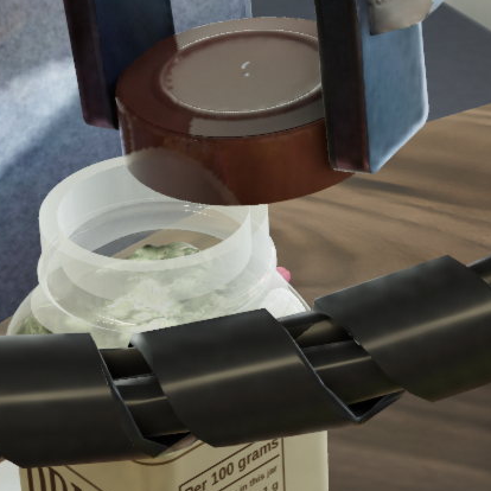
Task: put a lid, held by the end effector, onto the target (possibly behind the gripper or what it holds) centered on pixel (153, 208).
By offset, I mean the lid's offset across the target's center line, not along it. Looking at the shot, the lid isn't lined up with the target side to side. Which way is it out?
Right
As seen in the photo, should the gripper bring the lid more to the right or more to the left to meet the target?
It should bring it more to the left.
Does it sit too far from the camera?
Yes.
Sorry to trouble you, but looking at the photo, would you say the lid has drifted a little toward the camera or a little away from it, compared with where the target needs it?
away
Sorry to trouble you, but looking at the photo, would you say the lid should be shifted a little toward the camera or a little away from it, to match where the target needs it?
toward
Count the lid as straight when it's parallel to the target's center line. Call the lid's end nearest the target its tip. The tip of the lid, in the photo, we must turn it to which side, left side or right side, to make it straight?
left
